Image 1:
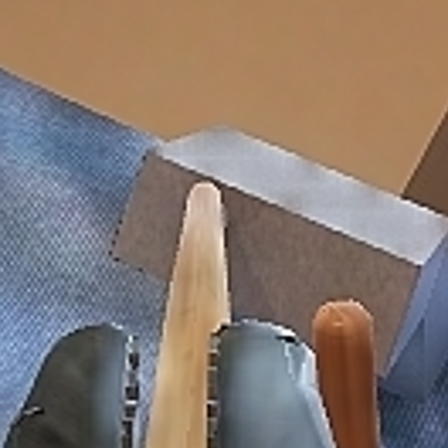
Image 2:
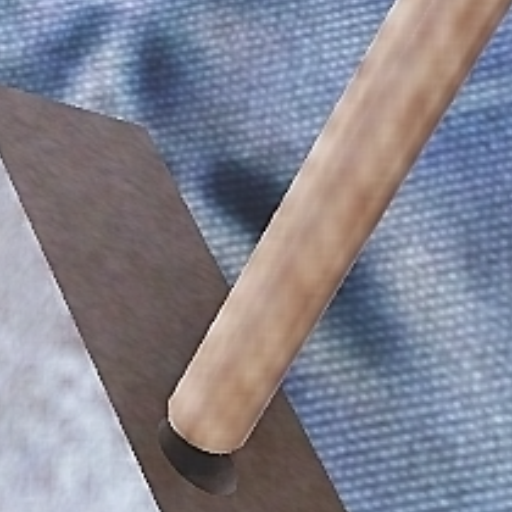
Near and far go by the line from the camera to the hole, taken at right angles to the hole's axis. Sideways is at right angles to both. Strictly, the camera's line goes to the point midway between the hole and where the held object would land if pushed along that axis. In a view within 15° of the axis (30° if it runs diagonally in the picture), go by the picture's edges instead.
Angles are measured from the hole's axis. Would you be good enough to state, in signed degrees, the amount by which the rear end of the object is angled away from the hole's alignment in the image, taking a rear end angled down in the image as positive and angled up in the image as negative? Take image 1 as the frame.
+6°

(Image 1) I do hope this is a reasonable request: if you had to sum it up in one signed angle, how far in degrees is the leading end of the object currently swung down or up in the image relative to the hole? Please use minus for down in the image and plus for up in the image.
+6°

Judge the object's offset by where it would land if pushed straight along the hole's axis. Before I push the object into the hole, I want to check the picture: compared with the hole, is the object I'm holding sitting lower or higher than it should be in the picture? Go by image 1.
higher

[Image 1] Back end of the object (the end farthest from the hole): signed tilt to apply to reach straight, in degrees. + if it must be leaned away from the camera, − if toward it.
12°

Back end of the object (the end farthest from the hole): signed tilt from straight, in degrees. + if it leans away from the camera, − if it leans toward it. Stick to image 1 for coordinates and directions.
-12°

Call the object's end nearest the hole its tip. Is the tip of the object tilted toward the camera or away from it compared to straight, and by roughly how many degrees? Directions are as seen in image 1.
Away from the camera, 12°
